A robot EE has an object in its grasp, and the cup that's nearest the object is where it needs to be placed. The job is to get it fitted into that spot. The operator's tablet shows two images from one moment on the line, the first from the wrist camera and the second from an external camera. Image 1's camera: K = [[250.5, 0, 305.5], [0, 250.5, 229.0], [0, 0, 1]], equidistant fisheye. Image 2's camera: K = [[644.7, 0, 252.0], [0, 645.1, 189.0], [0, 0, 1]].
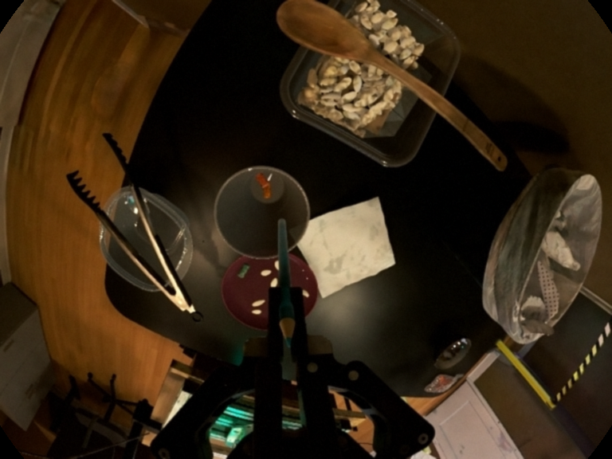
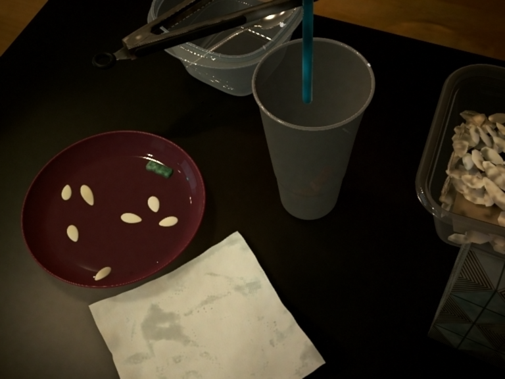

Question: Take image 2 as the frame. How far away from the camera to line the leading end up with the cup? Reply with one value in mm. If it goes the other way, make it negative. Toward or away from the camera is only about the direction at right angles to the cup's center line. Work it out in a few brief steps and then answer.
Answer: Image 2: leading end at (307, 100), cup at (313, 80)
Image 1: leading end at (281, 221), cup at (261, 215)
Let g be the gap along the axis, d the offset away from image 2's camera, and s the offset to the right in image 2
s ≈ -4.1 mm
In image 2 it looks -15.6 mm out along the axis: 0.67 g + 0.74 d = -15.6
In image 1 it looks 21.7 mm across the axis (right is positive): -1.0 d - 0.08 s = 21.7
Solving: g = 0.3 mm, d = -21.4 mm
Final answer: 21.4
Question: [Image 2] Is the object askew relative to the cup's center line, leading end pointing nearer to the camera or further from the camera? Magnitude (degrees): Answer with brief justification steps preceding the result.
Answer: Leading end at (307, 100)
50 mm back along its center line: (307, 54)
If it were straight, that would be at (308, 55)
The difference has a component of 0.4 px further from the camera
At about 1.01 px/mm, that's 0.4 / 1.01 = 0.4 mm
Its tail end leans asin(0.4 / 50) = 0° that way
Final answer: 0 degrees
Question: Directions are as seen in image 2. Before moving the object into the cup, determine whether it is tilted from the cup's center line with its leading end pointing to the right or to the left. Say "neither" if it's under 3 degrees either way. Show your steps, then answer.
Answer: Leading end at (307, 100)
50 mm back along its center line: (307, 54)
If it were straight, that would be at (308, 55)
The difference has a component of 0.8 px to the left
At about 1.39 px/mm, that's 0.8 / 1.39 = 0.6 mm
Its tail end leans asin(0.6 / 50) = 1° that way, so its leading end points to the right
Final answer: neither
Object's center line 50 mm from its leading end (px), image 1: (282, 240)
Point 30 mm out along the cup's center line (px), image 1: (259, 224)
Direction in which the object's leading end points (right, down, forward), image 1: [-0.10, -0.34, 0.94]
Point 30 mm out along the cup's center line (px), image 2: (314, 54)
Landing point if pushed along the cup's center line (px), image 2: (307, 101)
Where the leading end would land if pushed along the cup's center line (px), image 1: (281, 221)
